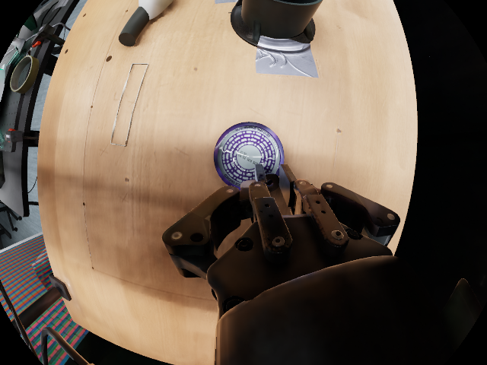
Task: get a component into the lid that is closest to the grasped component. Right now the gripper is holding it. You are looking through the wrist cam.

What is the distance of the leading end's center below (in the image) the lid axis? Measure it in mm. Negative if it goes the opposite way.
23
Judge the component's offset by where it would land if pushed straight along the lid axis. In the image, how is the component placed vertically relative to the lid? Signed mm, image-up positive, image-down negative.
-23 mm
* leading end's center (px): (269, 182)
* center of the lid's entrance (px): (249, 156)
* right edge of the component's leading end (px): (279, 181)
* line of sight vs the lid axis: 3 deg
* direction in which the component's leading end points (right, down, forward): [-0.04, -0.54, 0.84]
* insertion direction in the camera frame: [-0.02, -0.12, 0.99]
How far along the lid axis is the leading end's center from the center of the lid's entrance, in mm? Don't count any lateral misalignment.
Can't tell exactly from nearly end-on: probably 0 to 10 mm. A side view would settle it.
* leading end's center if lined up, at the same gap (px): (249, 156)
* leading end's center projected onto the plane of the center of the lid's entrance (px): (268, 181)
